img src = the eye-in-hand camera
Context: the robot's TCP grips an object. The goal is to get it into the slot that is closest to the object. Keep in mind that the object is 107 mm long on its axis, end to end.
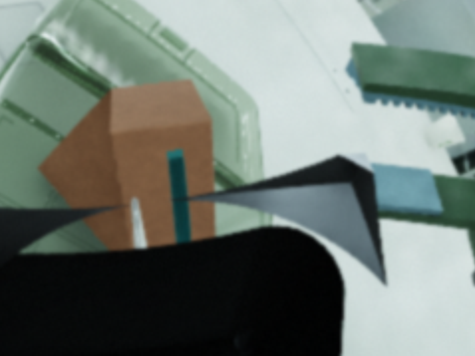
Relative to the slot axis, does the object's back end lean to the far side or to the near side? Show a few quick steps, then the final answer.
If it were straight, the object would be seen about 37° from end-on
It's seen about 62° from end-on
Its back end leans 62 - 37 = 25° to the far side, so its leading end points to the near side
Final answer: Far side

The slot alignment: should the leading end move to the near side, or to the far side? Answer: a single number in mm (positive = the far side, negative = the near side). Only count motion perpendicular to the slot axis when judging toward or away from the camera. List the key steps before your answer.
Leading end at (142, 241), slot at (182, 225)
Gap along the axis ≈ 14.3 mm
Pushed straight in, it lands at (140, 215)
Its miss has a component of 15.9 px to the near side
Scale that way ≈ 2.36 px/mm
Offset = 15.9 / 2.36 = 6.7 mm
Final answer: 6.7
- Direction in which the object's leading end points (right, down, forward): [-0.13, -0.90, 0.41]
